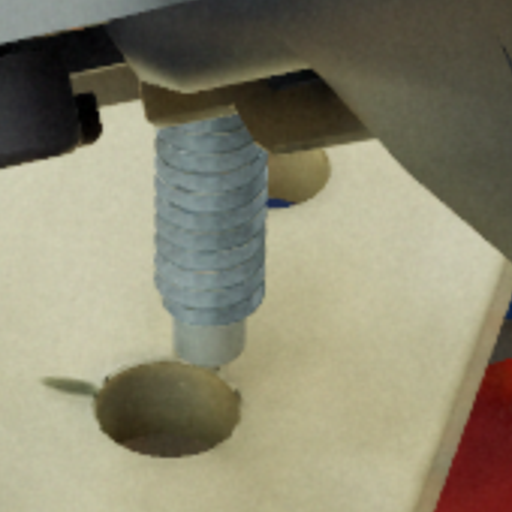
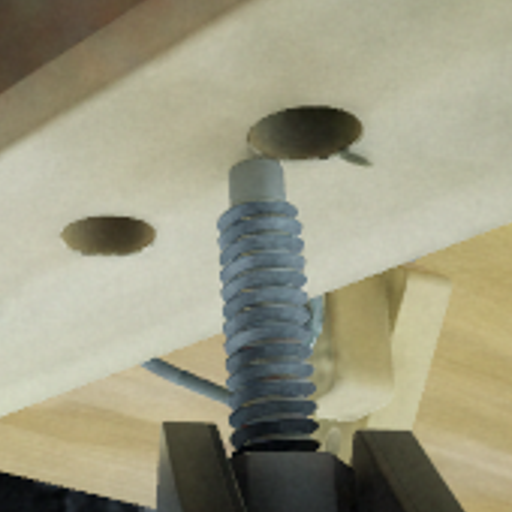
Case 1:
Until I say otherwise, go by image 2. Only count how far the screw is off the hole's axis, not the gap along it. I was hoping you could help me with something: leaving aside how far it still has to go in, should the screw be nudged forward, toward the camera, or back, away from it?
forward
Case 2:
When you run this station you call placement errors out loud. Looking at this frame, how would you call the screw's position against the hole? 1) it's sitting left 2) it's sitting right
1
